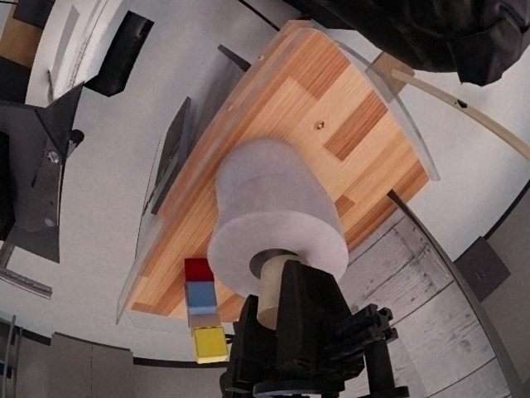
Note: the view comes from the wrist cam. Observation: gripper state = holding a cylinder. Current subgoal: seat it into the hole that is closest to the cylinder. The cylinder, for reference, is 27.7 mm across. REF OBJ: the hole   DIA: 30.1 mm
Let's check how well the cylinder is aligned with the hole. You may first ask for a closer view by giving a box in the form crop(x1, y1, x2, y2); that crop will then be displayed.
crop(200, 190, 350, 340)
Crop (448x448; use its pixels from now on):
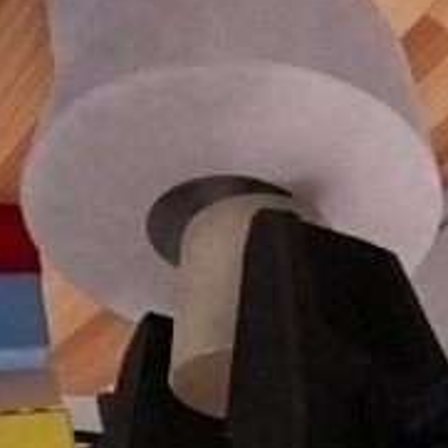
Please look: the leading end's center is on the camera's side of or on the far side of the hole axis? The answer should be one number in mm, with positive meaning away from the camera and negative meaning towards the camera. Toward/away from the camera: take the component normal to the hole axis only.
2.0
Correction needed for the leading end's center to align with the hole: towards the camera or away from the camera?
towards
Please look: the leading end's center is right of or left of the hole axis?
right
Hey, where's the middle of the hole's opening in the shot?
(229, 232)
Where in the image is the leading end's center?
(259, 243)
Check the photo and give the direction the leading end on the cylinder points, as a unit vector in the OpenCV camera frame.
[0.06, -0.55, 0.83]
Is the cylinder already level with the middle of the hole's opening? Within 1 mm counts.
yes
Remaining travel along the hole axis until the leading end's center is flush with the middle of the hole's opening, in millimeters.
0.6 mm
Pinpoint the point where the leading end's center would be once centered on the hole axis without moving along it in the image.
(229, 235)
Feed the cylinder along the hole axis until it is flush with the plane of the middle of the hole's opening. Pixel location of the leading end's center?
(259, 240)
